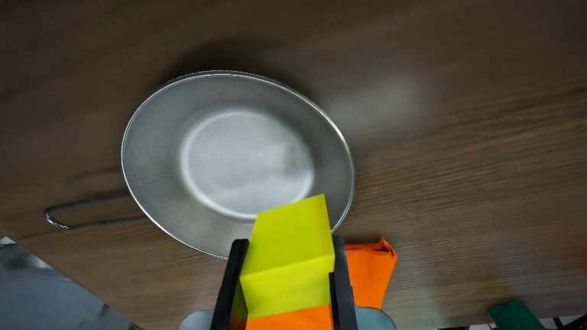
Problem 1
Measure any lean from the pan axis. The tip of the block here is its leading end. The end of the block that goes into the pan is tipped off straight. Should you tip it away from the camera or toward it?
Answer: toward
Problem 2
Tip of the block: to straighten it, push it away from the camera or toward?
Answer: Toward
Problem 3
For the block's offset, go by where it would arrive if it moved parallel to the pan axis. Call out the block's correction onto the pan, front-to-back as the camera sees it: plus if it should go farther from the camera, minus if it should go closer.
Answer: -4.6 mm
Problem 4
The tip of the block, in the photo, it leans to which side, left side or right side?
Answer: right
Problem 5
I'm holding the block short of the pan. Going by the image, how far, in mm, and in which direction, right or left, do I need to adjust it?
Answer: 31.3 mm, left
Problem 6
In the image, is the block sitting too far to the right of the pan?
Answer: Yes
